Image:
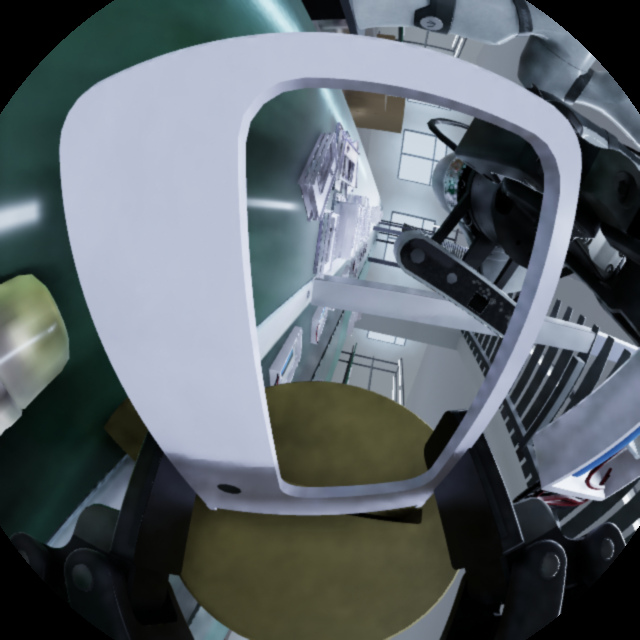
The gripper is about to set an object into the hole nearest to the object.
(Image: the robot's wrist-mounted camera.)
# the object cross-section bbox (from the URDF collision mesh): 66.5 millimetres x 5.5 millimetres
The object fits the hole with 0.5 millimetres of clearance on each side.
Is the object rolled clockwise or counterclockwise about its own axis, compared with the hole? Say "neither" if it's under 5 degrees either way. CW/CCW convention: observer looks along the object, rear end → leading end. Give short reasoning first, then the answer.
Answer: Across its leading end, its midline runs from [211, 502] to [419, 500]
Matched to the hole, that would run from [219, 479] to [421, 525]
So it's rolled about 16° counterclockwise
Answer: counterclockwise
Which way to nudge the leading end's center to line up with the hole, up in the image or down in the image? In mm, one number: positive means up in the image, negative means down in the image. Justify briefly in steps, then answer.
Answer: Leading end at [316, 510], hole at [323, 499]
Gap along the axis ≈ 2.5 mm
Pushed straight in, it lands at [315, 512]
Its miss has a component of 12.4 px down in the image
Scale that way ≈ 2.82 px/mm
Offset = 12.4 / 2.82 = 4.4 mm
Answer: +4.4
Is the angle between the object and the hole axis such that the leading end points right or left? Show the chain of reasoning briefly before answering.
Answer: Leading end at [316, 510]
50 mm back along its center line: [322, 413]
If it were straight, that would be at [339, 435]
The difference has a component of 16.6 px left
At about 6.48 px/mm, that's 16.6 / 6.48 = 2.6 mm
Its rear end leans asin(2.6 / 50) = 3° that way, so its leading end points right
Answer: right
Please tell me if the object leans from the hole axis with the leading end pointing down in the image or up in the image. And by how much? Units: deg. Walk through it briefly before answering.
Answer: Leading end at [316, 510]
50 mm back along its center line: [322, 413]
If it were straight, that would be at [339, 435]
The difference has a component of 22.4 px up in the image
At about 5.38 px/mm, that's 22.4 / 5.38 = 4.2 mm
Its rear end leans asin(4.2 / 50) = 5° that way, so its leading end points down in the image
Answer: 5 degrees down
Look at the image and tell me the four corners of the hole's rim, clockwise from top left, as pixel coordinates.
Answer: [230, 461], [422, 506], [421, 524], [223, 476]
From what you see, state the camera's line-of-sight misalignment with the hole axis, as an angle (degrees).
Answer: 16
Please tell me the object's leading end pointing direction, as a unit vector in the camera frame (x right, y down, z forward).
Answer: [-0.03, 0.86, 0.51]
